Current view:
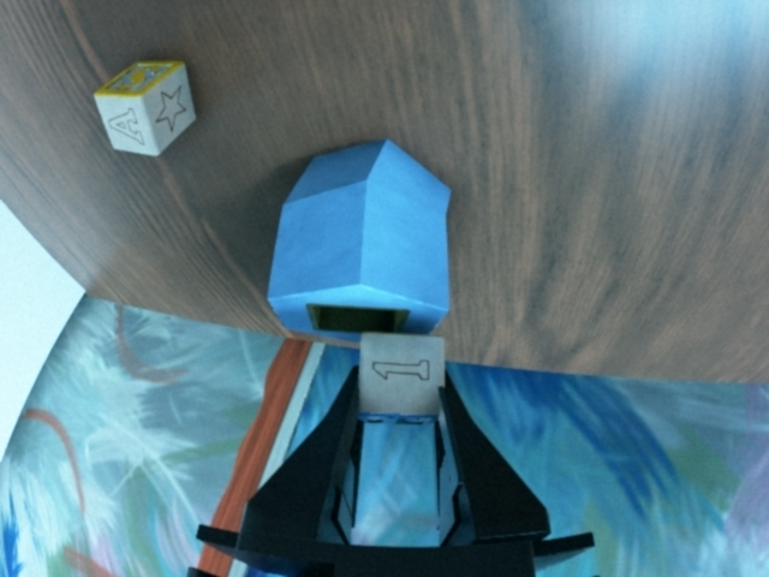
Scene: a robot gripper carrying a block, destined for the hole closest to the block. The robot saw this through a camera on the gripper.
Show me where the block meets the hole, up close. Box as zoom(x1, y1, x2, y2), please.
zoom(220, 230, 510, 520)
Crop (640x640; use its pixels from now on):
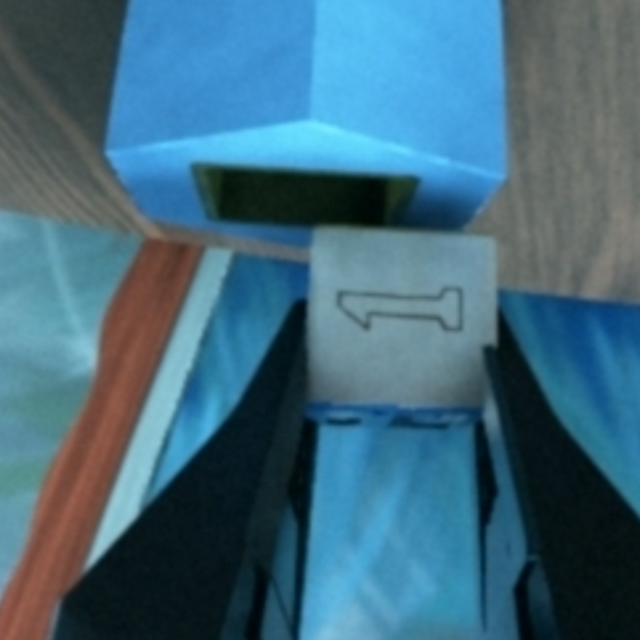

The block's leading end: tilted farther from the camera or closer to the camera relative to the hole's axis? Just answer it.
Farther

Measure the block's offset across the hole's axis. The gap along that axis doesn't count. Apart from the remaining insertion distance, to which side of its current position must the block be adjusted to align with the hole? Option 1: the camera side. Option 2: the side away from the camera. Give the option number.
1

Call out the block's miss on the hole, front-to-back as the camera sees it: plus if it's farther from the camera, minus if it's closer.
+11.4 mm

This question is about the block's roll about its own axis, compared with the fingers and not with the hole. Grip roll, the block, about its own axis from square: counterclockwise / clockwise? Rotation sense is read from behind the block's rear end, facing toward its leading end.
Clockwise

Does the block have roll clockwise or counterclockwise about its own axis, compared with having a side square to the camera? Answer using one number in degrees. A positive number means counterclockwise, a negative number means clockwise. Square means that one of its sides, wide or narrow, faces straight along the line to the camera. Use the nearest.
-5

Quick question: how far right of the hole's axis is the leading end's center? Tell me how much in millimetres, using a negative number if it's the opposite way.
16.8

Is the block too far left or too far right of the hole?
right

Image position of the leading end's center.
[397, 253]

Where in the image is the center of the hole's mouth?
[303, 201]

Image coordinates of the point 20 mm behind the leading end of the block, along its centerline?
[394, 362]

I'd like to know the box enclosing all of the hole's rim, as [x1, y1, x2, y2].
[203, 166, 407, 229]

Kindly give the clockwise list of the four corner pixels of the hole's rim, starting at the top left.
[203, 166], [407, 179], [384, 229], [218, 219]

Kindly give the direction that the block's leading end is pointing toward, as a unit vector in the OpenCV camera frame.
[0.04, -0.90, 0.43]

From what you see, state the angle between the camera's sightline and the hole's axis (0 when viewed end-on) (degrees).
74

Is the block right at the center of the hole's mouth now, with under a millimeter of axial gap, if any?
No

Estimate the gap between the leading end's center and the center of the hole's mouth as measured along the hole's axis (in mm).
5.8

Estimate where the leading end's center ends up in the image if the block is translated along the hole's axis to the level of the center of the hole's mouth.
[397, 222]
